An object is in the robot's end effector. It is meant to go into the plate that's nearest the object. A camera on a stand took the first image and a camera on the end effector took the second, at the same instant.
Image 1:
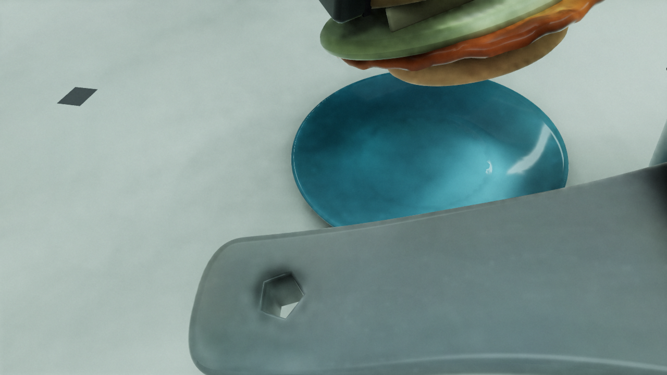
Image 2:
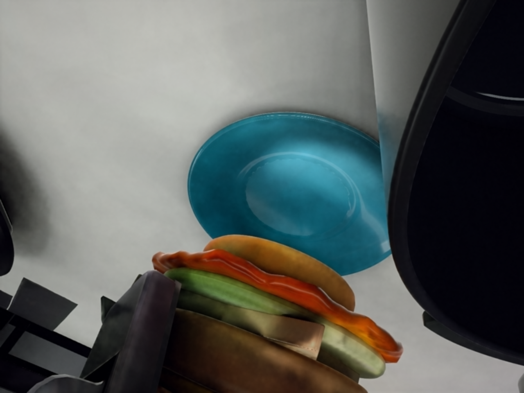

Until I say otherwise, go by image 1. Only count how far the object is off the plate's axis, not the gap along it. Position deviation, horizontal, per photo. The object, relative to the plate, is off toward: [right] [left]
Right
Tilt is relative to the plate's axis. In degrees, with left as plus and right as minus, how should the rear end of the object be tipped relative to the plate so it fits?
-14°
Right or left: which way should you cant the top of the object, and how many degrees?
Right, 14 degrees
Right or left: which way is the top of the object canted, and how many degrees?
Left, 14 degrees
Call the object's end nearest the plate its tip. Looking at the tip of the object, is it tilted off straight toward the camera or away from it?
Toward
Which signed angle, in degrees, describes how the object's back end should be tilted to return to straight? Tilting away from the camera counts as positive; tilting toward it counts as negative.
-9°
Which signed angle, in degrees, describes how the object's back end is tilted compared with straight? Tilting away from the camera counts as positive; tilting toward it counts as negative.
+9°
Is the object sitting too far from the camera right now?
No
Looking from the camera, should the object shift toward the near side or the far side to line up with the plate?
Far side
